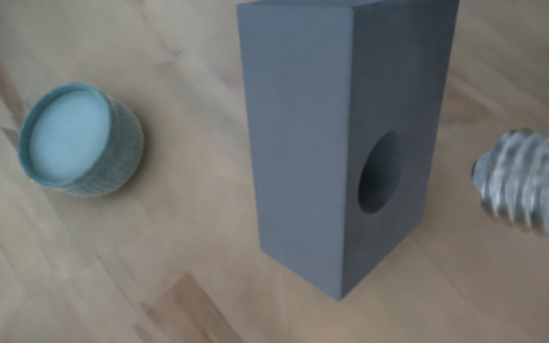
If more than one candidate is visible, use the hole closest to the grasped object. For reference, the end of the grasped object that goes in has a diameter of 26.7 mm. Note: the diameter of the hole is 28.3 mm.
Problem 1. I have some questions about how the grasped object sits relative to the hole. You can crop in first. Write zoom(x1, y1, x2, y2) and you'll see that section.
zoom(249, 0, 549, 300)
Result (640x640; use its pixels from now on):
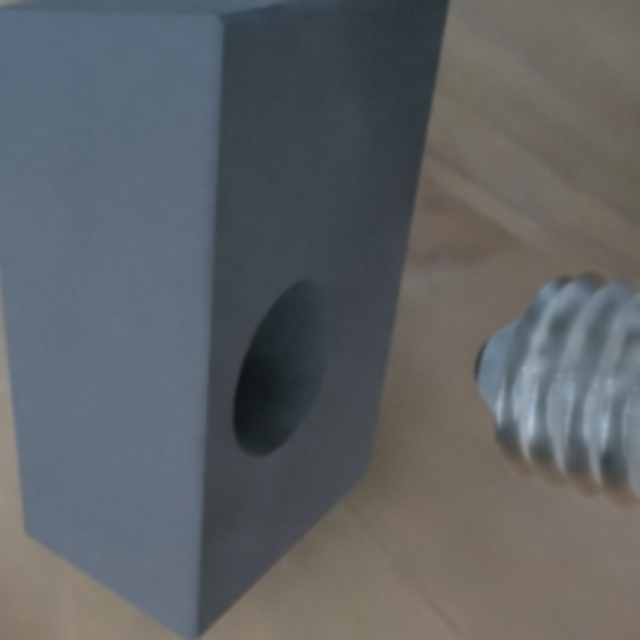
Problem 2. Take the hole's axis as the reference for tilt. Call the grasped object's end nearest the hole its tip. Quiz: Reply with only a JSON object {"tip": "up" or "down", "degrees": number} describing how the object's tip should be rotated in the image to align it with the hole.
{"tip": "up", "degrees": 5}
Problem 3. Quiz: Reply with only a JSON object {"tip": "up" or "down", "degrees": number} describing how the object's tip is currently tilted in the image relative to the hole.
{"tip": "down", "degrees": 5}
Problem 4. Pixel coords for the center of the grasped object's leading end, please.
[484, 362]
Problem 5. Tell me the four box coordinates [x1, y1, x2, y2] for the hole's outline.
[233, 277, 335, 457]
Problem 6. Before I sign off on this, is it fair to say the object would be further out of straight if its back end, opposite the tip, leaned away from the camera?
No
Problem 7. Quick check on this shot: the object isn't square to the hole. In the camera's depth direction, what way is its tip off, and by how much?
Away from the camera, 10°
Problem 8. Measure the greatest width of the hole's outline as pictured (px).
190 px
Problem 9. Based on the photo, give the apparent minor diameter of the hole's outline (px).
81 px
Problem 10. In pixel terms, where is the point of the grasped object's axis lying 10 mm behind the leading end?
[567, 378]
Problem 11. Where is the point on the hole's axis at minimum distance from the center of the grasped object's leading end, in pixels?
[449, 426]
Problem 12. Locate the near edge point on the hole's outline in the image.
[243, 359]
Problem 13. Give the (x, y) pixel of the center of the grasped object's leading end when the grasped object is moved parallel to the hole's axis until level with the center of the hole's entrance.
[320, 314]
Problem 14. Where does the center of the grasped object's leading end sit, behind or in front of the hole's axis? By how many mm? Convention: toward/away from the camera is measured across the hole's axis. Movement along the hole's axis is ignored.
behind, 4.5 mm
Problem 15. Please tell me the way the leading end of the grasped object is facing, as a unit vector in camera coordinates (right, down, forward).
[-0.60, -0.21, 0.77]
